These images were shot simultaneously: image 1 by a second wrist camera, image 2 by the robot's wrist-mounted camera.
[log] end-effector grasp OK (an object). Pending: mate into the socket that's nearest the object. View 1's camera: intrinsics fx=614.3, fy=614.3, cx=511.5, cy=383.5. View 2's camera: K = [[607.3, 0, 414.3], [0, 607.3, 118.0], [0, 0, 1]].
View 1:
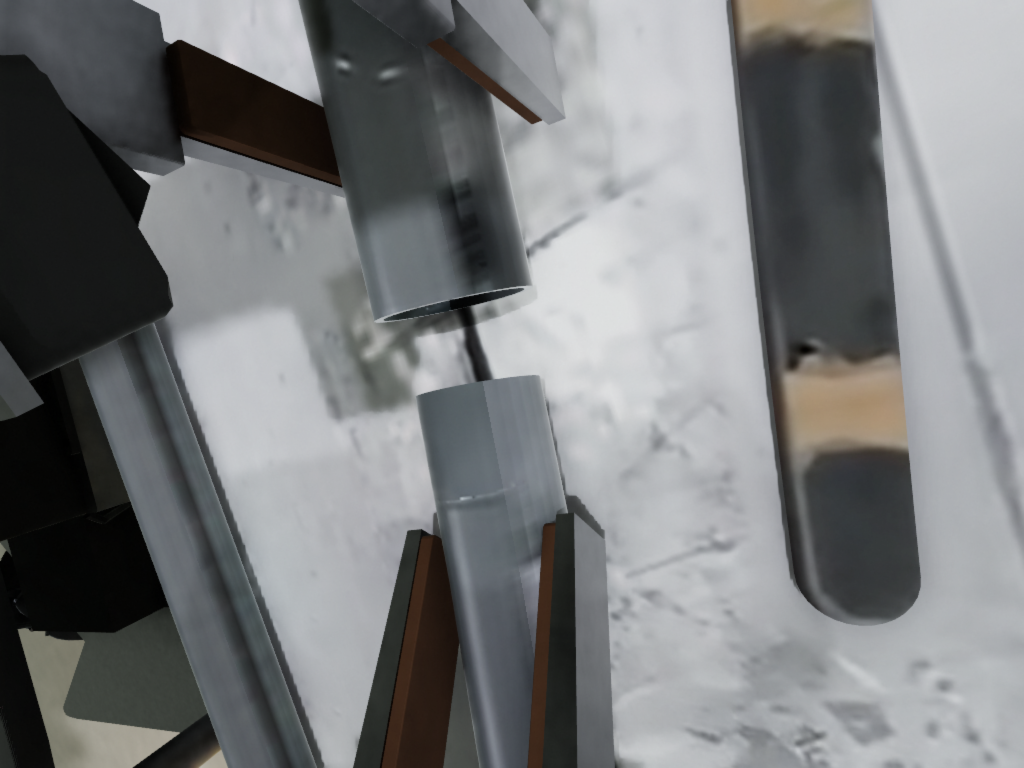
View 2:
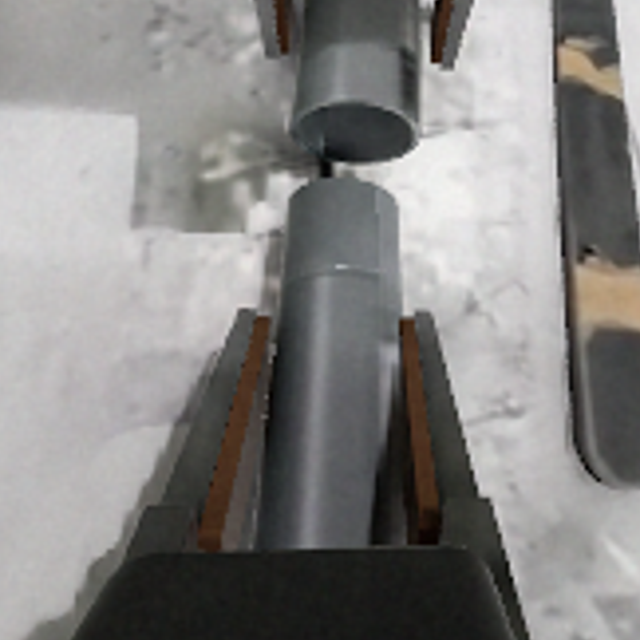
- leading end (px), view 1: [478, 386]
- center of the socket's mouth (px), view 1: [453, 302]
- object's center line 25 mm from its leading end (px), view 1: [497, 502]
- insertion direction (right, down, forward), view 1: [-0.23, -0.97, -0.08]
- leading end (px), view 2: [343, 208]
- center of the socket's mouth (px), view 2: [355, 133]
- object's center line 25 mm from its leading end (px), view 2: [337, 309]
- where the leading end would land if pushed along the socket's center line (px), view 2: [347, 142]
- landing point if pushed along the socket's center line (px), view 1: [458, 303]

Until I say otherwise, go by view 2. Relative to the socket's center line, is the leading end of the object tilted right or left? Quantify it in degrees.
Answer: left, 1°

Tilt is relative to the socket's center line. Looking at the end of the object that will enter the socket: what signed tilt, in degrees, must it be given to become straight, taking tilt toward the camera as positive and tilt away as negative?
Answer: 9°

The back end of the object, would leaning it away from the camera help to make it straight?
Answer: Yes

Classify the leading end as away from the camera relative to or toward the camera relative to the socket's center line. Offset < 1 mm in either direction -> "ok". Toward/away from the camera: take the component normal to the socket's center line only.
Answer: away

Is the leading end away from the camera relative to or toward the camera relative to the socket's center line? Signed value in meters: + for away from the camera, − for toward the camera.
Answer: 0.005

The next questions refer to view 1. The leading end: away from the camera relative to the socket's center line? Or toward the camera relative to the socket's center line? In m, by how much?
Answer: away, 0.005 m

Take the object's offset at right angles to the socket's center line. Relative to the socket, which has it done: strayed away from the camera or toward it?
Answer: away

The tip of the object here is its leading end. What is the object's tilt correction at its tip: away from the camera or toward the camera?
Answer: The tip needs 8° toward the camera.

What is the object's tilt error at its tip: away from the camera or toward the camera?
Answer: The tip is off by 8° away from the camera.

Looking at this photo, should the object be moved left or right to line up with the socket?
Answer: It should be moved left.

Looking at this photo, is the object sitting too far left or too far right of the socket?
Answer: It's sitting too far right.
